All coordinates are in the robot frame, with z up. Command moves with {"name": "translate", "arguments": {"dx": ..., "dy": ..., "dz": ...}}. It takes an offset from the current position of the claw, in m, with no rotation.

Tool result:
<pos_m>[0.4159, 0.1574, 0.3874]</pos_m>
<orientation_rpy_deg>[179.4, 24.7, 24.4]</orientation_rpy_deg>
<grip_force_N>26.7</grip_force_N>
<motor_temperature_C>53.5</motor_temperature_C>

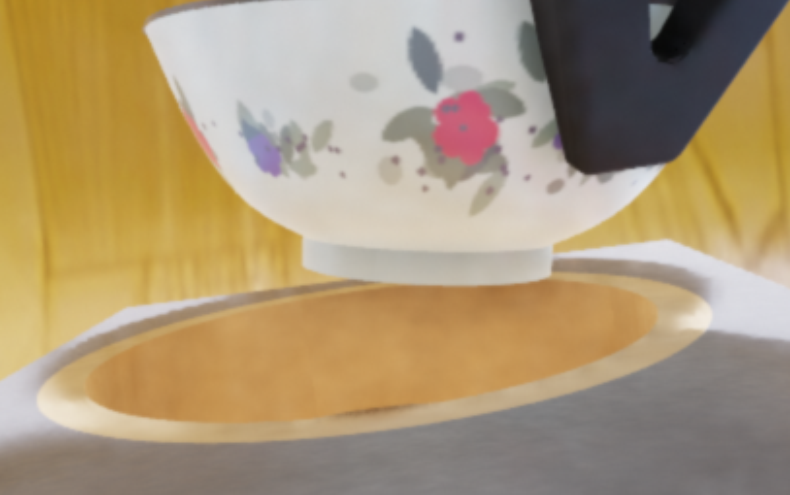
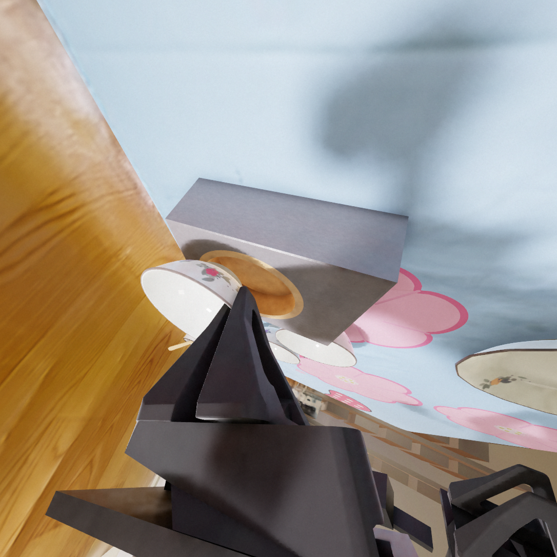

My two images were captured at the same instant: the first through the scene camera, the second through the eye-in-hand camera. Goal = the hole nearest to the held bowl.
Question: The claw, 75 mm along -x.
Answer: {"name": "translate", "arguments": {"dx": -0.0750, "dy": 0.0000, "dz": 0.0000}}
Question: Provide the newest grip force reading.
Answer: 26.7 N
